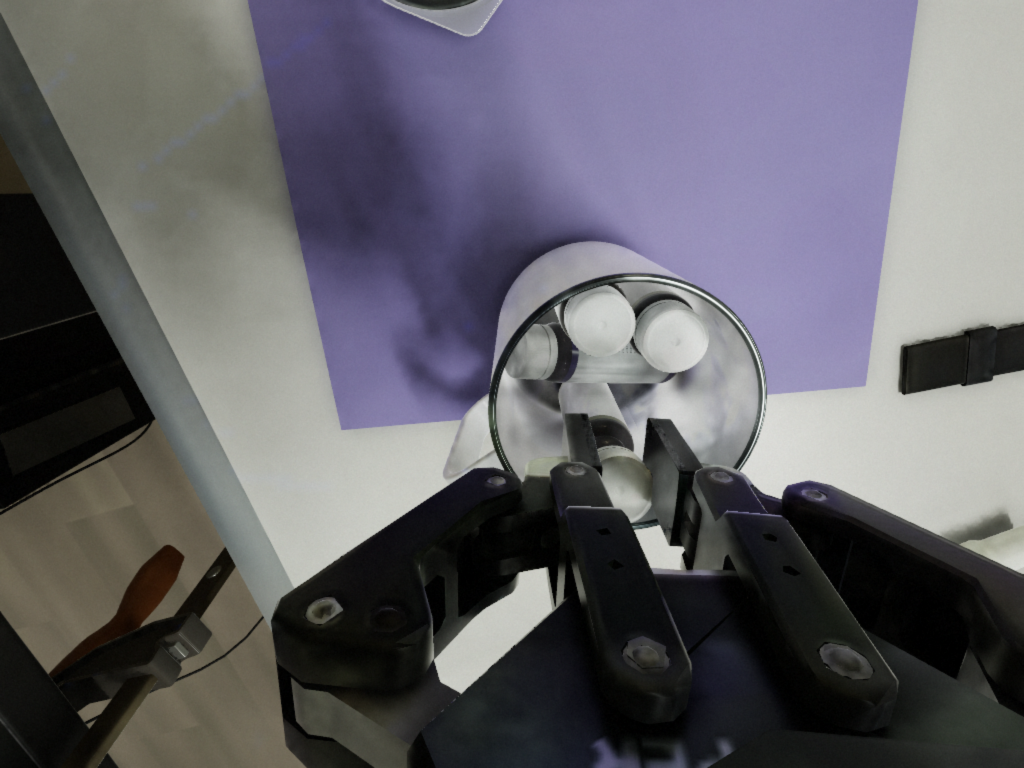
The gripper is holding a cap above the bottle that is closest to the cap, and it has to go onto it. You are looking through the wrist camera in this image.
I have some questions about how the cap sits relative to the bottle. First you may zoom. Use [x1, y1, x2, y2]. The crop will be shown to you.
[520, 390, 670, 540]
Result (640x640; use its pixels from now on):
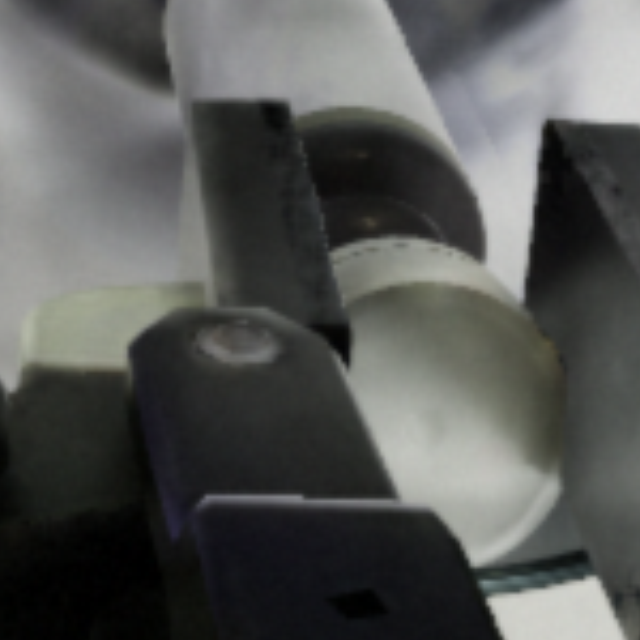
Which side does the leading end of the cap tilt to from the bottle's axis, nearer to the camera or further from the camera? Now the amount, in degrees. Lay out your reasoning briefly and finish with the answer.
If it were straight, the cap would be seen about 31° from end-on
It's seen about 17° from end-on
Its back end leans 31 - 17 = 14° nearer to the camera, so its leading end points further from the camera
Final answer: 14° further
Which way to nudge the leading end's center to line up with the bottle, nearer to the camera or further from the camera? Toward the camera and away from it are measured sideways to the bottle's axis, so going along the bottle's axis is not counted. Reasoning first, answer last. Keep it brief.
Leading end at [392, 379], bottle at [367, 304]
Gap along the axis ≈ 22.3 mm
Pushed straight on, it lands at [348, 245]
Its miss has a component of 62.9 px nearer to the camera
Scale that way ≈ 10.68 px/mm
Offset = 62.9 / 10.68 = 5.9 mm
Final answer: Further
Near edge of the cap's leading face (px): [344, 244]
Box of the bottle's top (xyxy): [271, 217, 464, 389]
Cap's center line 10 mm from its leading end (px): [416, 417]
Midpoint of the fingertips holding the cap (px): [400, 236]
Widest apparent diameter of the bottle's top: 194 px
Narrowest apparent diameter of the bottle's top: 169 px
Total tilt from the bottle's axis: 15°
